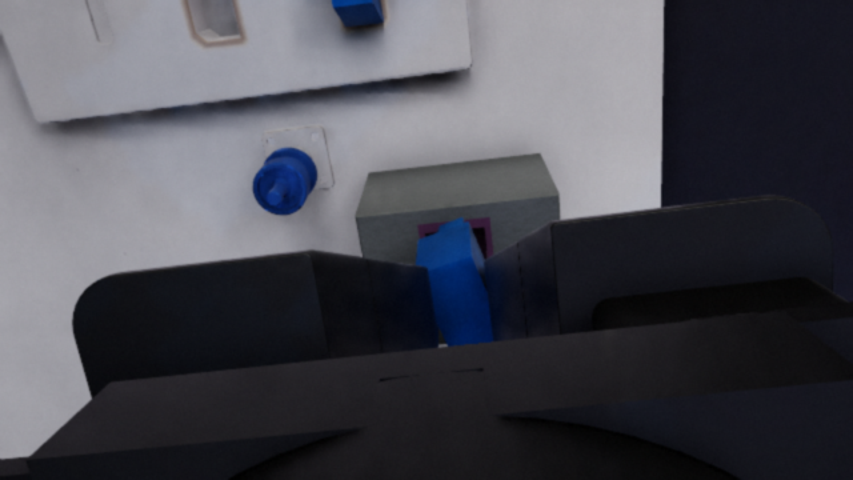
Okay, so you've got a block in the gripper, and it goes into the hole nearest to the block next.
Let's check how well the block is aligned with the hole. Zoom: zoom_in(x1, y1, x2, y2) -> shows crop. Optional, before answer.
zoom_in(290, 150, 550, 410)
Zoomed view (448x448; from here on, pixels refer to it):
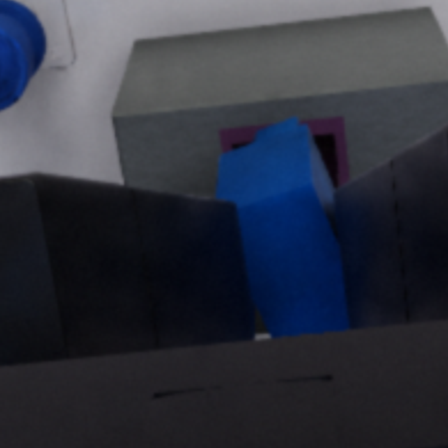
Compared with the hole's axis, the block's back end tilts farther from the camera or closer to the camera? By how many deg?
1 degree farther
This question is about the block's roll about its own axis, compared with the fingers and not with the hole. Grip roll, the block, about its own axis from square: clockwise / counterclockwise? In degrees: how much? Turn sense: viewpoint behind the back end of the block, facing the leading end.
14 degrees counterclockwise
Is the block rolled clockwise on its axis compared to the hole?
no
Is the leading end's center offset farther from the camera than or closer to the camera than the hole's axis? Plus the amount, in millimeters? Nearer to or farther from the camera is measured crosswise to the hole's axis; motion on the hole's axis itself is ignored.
7 mm closer
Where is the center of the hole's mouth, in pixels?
(292,212)
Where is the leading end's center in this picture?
(291,177)
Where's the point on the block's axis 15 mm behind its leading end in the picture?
(293,228)
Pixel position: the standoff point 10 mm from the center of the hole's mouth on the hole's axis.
(293,245)
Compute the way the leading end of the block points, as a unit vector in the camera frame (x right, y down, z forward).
[0.03, -0.41, 0.91]
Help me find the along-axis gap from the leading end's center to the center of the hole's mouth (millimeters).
3
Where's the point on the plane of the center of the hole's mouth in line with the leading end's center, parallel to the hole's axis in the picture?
(291,168)
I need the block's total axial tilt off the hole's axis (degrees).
1
